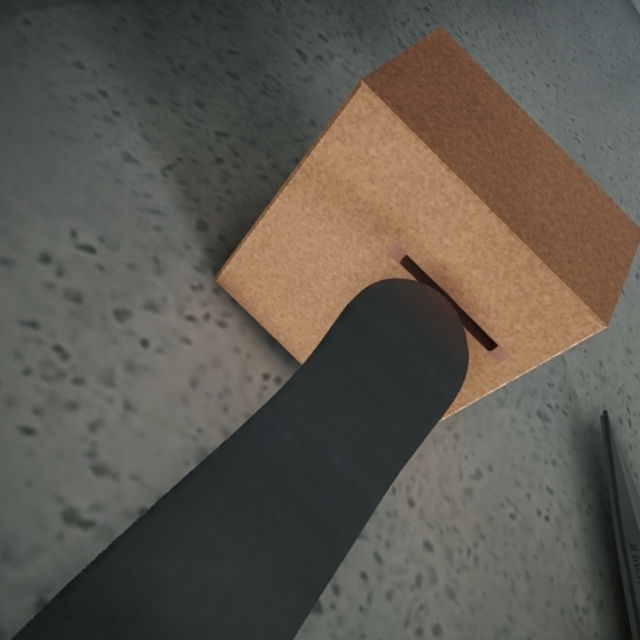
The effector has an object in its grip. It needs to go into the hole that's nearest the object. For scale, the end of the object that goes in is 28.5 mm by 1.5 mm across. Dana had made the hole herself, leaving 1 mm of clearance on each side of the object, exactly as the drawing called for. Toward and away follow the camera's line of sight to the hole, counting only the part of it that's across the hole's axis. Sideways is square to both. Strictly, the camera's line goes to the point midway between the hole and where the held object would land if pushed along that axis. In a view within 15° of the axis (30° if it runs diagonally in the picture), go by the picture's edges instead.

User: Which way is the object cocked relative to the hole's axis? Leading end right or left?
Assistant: Right

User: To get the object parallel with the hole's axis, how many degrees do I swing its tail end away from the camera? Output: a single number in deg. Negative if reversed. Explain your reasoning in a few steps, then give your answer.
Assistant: Leading end at (444, 299)
50 mm back along its center line: (319, 459)
If it were straight, that would be at (331, 457)
The difference has a component of 8.8 px away from the camera
At about 3.37 px/mm, that's 8.8 / 3.37 = 2.6 mm
Its tail end leans asin(2.6 / 50) = 3° that way, so its leading end points toward the camera
Final answer: -3

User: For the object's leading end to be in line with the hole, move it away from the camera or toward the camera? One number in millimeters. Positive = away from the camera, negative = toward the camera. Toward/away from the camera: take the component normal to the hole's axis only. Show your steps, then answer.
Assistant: Leading end at (444, 299), hole at (448, 303)
Gap along the axis ≈ 9.1 mm
Pushed straight in, it lands at (459, 277)
Its miss has a component of 27.3 px toward the camera
Scale that way ≈ 3.45 px/mm
Offset = 27.3 / 3.45 = 7.9 mm
Final answer: 7.9

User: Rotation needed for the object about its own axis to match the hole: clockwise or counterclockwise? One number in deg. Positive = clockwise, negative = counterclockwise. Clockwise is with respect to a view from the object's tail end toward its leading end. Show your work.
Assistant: Across its leading end, its midline runs from (426, 281) to (461, 316)
Matched to the hole, that would run from (426, 281) to (461, 316)
So it's rolled about 0°
Final answer: 0

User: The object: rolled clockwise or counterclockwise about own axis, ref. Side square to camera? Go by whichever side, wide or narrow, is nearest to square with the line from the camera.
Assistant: Clockwise
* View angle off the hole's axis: 40°
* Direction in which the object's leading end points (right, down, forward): [0.54, -0.56, 0.63]
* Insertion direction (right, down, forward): [0.50, -0.54, 0.67]
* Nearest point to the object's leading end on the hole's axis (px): (433, 324)
